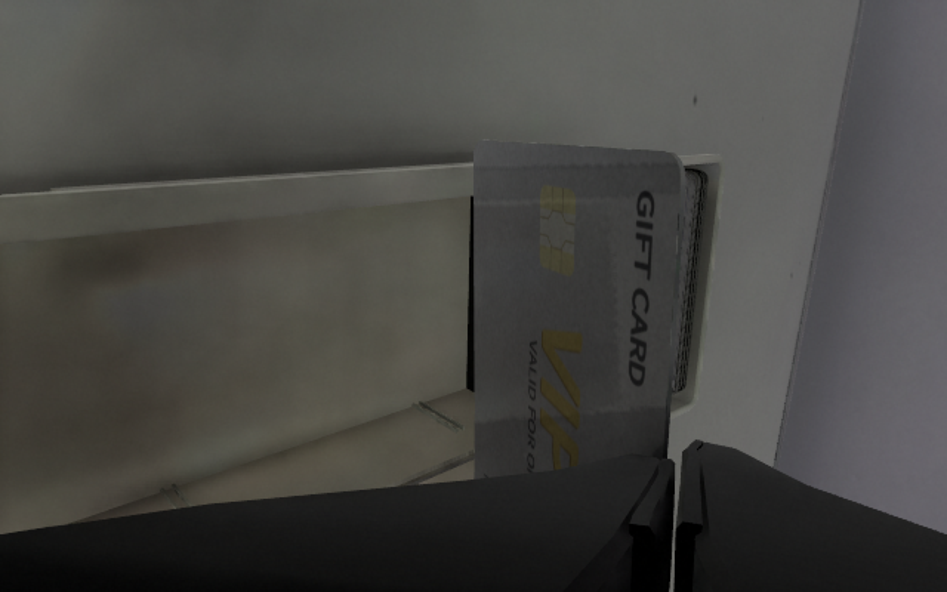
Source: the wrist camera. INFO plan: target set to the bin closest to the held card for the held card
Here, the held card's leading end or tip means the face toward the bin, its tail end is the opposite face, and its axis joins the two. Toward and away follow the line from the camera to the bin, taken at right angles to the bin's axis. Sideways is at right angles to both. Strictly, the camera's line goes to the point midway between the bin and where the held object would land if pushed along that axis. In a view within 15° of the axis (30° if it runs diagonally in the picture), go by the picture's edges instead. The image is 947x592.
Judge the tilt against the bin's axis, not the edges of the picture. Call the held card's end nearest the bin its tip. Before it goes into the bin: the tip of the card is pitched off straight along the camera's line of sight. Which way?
Away from the lens

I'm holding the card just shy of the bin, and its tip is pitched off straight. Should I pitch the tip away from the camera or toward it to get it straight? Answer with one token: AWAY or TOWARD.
TOWARD

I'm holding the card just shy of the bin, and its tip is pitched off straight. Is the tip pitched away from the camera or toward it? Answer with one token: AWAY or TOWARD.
AWAY

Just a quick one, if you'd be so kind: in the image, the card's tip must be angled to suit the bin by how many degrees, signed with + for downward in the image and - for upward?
+7°

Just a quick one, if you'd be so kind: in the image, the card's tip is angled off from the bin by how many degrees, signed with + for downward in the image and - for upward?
-7°

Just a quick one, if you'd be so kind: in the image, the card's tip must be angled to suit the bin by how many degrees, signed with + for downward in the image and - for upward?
+7°

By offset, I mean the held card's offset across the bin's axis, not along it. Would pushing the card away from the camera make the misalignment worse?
No

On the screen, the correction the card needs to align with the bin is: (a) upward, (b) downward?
(b) downward

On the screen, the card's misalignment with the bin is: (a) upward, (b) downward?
(a) upward
